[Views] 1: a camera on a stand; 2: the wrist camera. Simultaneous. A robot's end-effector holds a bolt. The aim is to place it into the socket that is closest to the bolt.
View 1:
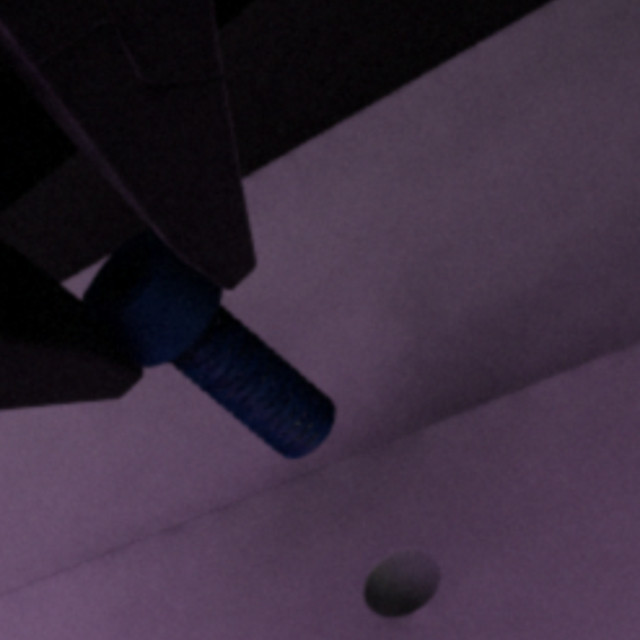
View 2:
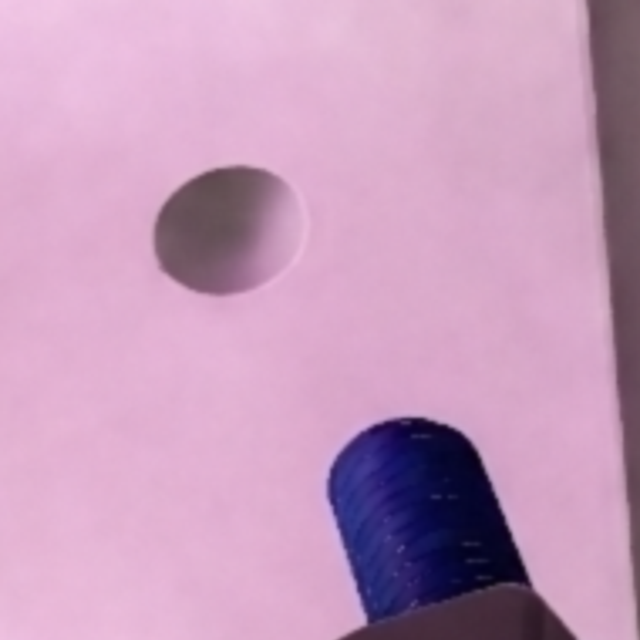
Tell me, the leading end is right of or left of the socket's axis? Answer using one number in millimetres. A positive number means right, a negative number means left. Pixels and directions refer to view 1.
3.7

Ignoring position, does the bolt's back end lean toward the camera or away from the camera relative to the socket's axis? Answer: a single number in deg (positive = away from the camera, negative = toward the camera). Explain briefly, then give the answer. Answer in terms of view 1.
If it were straight, the bolt would be seen about 54° from end-on
It's seen about 56° from end-on
Its back end leans 56 - 54 = 2° away from the camera, so its leading end points toward the camera
Final answer: 2

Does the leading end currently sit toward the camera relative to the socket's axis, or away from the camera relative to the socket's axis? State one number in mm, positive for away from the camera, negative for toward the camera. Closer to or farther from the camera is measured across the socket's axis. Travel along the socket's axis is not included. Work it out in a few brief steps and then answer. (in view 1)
View 1: leading end at (305, 427), socket at (401, 581)
View 2: leading end at (404, 476), socket at (231, 233)
Let g be the gap along the axis, d the offset away from view 1's camera, and s the offset to the right in view 1
s ≈ 3.7 mm
In view 1 it looks 17.9 mm out along the axis: 0.72 g + 0.69 d - 0.01 s = 17.9
In view 2 it looks 4.5 mm across the axis (right is positive): 0.92 d + 0.38 s = 4.5
Solving: g = 21.7 mm, d = 3.4 mm
Final answer: 3.4
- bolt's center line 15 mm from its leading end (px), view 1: (211, 349)
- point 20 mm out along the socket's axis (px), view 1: (301, 473)
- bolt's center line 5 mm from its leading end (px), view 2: (424, 532)
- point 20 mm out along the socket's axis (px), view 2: (307, 453)
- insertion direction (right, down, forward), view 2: [-0.28, -0.69, 0.67]
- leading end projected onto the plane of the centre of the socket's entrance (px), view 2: (311, 237)
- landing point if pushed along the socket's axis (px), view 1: (411, 545)
